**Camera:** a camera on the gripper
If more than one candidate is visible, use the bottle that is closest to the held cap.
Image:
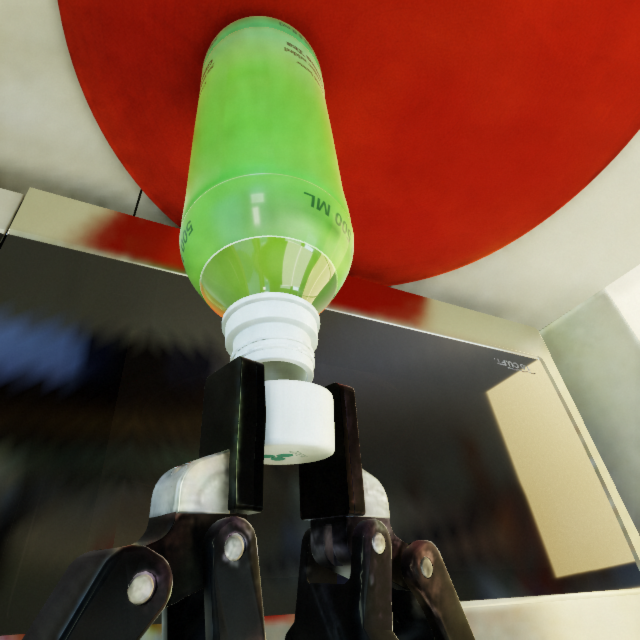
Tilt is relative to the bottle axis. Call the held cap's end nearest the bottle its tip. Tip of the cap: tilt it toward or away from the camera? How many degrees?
Away, 9°
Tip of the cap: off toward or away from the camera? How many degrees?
Toward, 9°
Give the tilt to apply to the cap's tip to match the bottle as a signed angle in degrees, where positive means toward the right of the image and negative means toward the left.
-3°
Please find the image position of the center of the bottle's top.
(273, 379)
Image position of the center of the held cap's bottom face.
(282, 396)
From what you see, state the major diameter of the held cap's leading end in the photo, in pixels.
101
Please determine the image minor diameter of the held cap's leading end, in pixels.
33
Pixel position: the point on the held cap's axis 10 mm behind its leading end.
(282, 429)
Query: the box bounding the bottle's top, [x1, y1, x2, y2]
[231, 357, 313, 398]
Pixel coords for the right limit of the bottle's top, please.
(314, 377)
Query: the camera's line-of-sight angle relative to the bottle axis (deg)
60
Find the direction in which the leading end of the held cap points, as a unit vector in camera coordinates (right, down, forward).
[-0.03, -0.88, 0.47]
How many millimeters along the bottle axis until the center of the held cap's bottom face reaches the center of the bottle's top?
6 mm
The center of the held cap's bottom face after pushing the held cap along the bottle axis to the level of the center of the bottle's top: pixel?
(281, 378)
